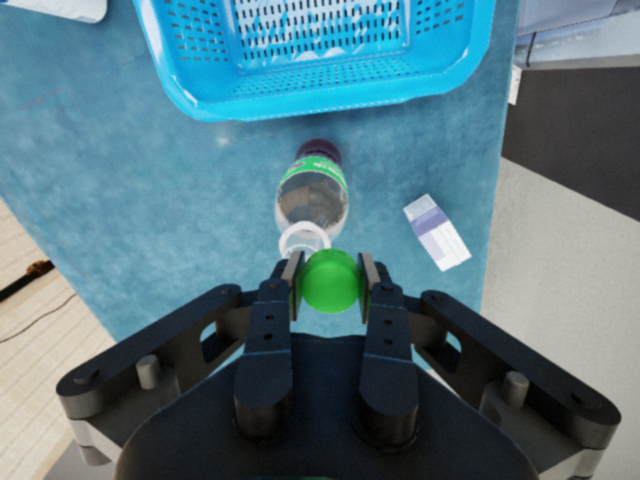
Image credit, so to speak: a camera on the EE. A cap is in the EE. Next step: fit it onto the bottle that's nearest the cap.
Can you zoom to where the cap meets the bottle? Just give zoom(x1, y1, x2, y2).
zoom(260, 190, 420, 350)
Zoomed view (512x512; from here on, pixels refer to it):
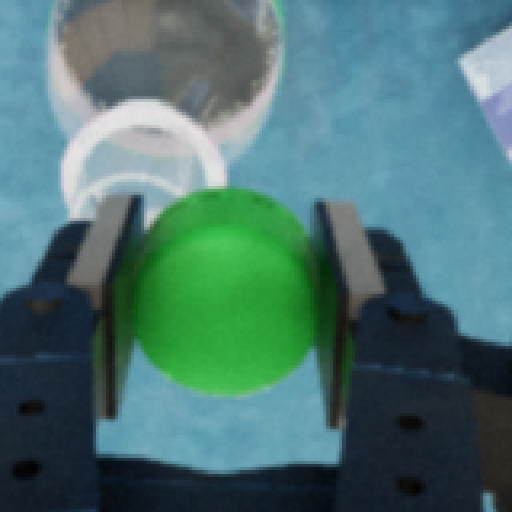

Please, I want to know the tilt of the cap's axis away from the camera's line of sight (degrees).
26°

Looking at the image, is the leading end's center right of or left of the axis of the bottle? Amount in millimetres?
Right, 17 mm

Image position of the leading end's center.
(226, 269)

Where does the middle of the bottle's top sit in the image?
(135, 231)

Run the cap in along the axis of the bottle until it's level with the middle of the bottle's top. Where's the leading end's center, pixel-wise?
(226, 231)

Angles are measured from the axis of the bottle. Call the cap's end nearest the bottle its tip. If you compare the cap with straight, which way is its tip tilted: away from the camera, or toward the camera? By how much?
Away from the camera, 11 degrees

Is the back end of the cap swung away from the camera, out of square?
No

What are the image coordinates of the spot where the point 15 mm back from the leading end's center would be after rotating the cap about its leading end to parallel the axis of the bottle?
(225, 328)

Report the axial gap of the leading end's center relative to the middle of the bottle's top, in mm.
11 mm

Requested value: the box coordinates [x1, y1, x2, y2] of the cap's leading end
[137, 186, 316, 347]
